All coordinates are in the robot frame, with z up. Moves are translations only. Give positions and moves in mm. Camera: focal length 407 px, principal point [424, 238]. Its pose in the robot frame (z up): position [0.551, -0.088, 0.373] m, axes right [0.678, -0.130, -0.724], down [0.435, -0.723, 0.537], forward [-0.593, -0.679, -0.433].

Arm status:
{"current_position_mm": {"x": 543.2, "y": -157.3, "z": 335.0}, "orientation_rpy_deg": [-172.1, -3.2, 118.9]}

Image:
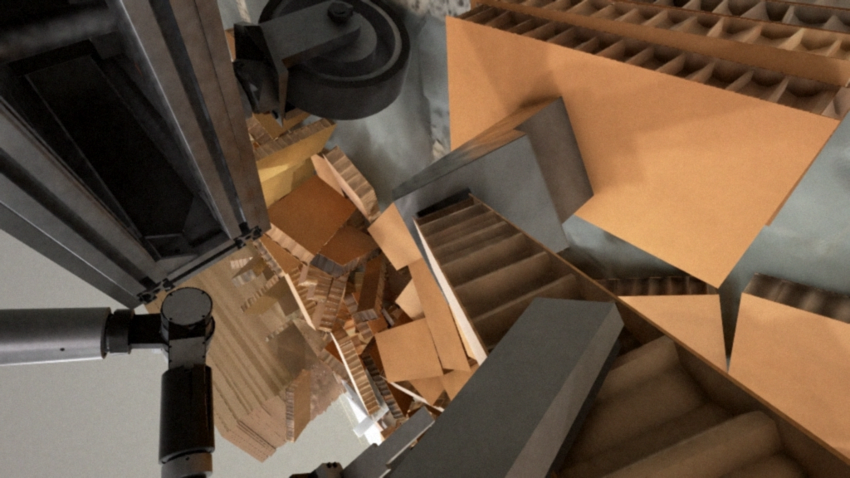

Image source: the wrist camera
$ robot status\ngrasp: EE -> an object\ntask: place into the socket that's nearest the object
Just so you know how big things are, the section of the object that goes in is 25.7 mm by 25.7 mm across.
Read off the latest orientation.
[-172.1, -3.2, 118.9]

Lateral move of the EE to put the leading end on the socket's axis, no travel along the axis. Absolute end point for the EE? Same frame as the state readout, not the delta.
{"x": 544.8, "y": -156.7, "z": 332.2}
